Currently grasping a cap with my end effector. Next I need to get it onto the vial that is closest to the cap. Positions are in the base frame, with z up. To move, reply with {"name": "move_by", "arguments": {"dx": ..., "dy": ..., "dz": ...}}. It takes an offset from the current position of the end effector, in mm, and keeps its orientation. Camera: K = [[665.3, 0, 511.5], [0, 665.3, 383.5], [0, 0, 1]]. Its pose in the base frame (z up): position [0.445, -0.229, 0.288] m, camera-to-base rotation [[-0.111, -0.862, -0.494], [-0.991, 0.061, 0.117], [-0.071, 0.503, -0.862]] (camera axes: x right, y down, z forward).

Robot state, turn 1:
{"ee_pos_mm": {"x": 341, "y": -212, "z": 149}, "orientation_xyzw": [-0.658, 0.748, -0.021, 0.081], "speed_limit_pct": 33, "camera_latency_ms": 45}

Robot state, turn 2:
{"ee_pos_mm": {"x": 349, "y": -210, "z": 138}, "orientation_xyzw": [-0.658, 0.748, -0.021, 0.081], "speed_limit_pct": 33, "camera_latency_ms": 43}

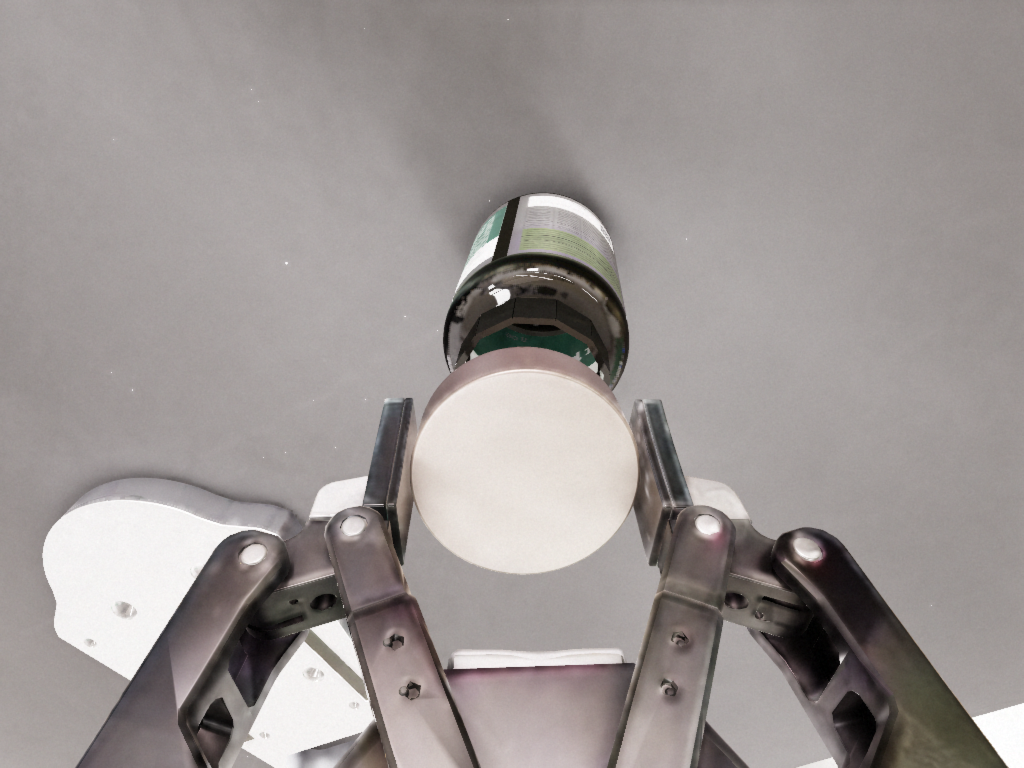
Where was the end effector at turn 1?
{"x": 341, "y": -212, "z": 149}
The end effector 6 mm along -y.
{"name": "move_by", "arguments": {"dx": 0, "dy": -6, "dz": 0}}
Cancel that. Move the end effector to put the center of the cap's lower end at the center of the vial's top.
{"name": "move_by", "arguments": {"dx": -2, "dy": -1, "dz": -33}}
